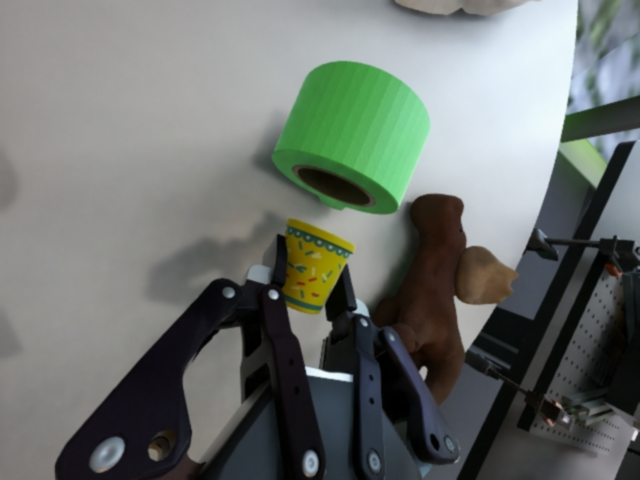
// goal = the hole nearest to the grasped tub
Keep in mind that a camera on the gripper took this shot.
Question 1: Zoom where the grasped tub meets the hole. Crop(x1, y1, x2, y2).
crop(250, 150, 490, 390)
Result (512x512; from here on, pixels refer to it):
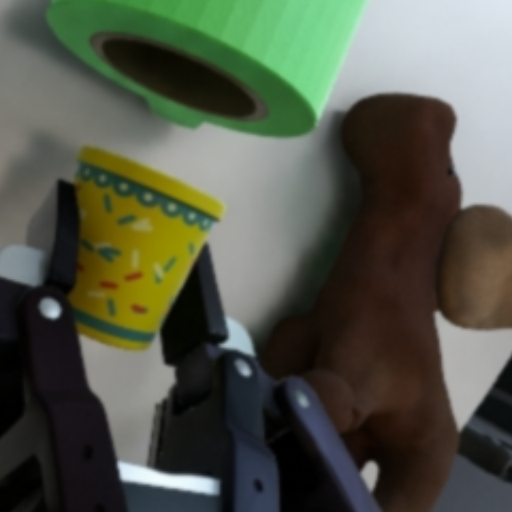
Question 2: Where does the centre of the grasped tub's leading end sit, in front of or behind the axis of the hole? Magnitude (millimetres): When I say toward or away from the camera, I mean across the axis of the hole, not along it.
Hard to tell from this view: somewhere between 2.0 mm behind and 12.0 mm behind. I'd look again from closer, or from another side.
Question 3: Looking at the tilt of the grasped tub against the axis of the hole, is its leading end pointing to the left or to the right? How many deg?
0 degrees
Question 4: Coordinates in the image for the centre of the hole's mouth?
(177,81)
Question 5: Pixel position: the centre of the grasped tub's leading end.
(153,176)
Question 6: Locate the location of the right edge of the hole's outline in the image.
(253,113)
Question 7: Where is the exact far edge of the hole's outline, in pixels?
(171,98)
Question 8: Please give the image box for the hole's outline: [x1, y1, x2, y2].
[101, 38, 256, 116]
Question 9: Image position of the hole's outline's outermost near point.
(186,56)
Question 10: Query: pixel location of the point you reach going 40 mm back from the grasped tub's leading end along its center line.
(101,299)
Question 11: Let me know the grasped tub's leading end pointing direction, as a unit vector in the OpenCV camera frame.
[0.39, -0.92, 0.04]
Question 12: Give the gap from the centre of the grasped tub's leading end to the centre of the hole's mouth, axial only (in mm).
28.3 mm
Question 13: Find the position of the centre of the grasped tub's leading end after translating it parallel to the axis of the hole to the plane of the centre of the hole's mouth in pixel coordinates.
(189,91)
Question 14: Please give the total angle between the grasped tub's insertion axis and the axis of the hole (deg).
1 degree
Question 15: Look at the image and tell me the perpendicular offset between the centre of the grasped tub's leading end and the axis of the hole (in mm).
6.6 mm
